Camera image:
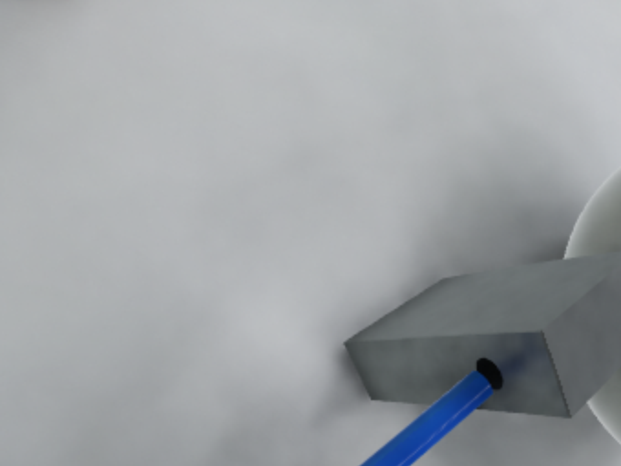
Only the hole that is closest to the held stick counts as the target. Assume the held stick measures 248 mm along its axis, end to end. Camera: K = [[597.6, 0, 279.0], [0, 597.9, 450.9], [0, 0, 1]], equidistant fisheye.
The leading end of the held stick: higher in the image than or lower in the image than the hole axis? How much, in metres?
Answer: 0.001 m lower

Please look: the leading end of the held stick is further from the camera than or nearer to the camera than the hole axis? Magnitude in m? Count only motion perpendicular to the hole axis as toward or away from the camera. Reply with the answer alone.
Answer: 0.002 m further

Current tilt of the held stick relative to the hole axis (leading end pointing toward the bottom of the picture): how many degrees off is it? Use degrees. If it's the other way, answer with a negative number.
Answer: -1.3

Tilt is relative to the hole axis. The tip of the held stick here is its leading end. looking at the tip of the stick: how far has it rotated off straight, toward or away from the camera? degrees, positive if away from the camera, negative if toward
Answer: -10.1°

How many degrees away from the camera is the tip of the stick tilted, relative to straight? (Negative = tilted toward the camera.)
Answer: -10.1°
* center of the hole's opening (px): (489, 374)
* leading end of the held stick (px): (482, 382)
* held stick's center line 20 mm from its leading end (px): (427, 429)
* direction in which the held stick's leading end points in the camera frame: [0.78, -0.61, 0.13]
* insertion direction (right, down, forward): [0.78, -0.55, 0.30]
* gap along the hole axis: 0.002 m
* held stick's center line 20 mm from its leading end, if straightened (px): (430, 424)
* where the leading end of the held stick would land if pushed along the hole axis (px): (487, 378)
